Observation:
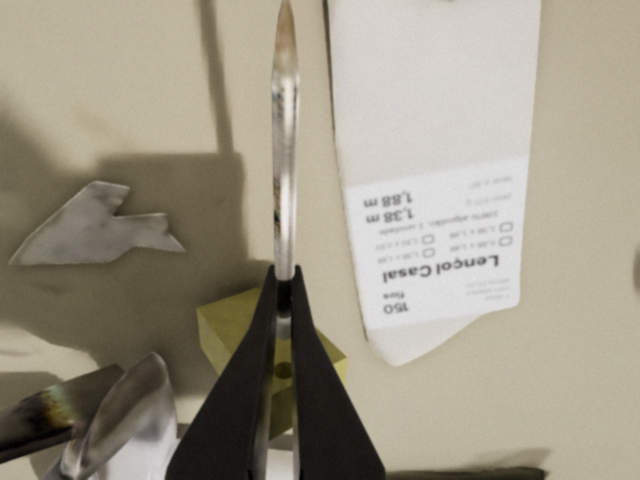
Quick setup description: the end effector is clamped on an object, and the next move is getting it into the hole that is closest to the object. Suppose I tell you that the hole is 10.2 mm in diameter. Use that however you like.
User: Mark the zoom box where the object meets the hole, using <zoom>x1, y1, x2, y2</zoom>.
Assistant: <zoom>190, 300, 360, 470</zoom>
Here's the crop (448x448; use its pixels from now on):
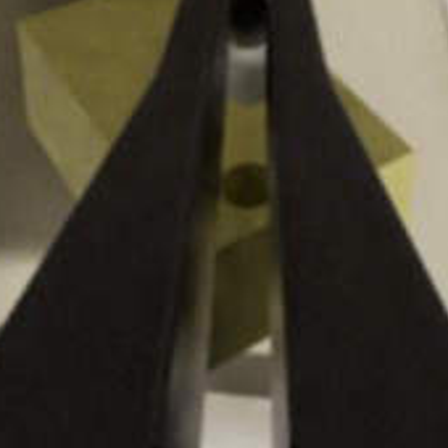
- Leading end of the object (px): (248, 87)
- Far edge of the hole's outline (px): (249, 162)

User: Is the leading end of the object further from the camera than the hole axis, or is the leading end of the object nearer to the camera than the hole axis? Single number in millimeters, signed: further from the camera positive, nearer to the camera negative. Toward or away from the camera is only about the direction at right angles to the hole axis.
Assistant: -0.6

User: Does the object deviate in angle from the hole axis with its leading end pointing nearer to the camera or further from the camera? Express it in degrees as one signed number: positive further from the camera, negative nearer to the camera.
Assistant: 13

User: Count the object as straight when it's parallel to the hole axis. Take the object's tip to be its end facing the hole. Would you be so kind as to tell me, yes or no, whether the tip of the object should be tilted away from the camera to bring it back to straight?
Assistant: No
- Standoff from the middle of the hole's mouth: 21.9 mm
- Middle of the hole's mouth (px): (249, 185)
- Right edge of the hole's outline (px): (280, 185)
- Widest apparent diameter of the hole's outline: 61 px
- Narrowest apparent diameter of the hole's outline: 45 px
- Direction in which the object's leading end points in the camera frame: [-0.06, 0.74, 0.67]
